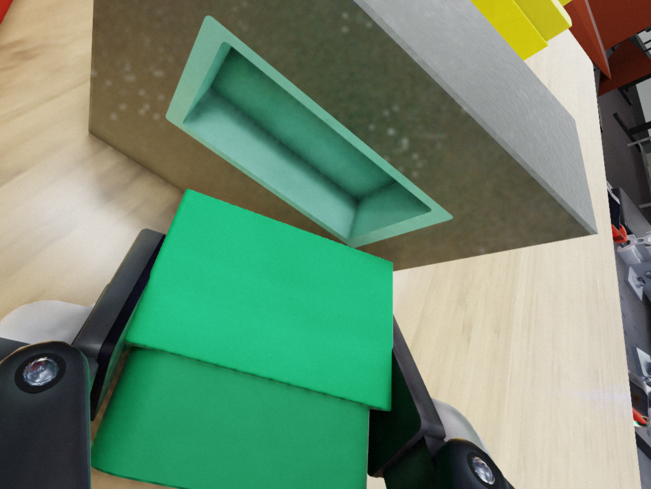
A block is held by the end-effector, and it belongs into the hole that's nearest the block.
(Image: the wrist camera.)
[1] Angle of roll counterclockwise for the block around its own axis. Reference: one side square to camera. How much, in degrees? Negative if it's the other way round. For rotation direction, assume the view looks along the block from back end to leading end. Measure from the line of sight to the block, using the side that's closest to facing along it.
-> -15
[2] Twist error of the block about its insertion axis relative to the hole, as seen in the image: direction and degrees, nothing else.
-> counterclockwise 12°
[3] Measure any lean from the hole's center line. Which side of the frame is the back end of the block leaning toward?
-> Right
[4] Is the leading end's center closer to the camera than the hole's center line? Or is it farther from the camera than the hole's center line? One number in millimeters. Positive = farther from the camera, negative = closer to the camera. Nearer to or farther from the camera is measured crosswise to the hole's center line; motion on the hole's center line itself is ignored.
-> +26
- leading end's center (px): (277, 247)
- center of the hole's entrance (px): (301, 165)
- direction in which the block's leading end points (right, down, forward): [0.20, -0.83, 0.53]
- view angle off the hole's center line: 50°
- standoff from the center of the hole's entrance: 13 mm
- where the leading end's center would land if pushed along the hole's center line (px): (291, 214)
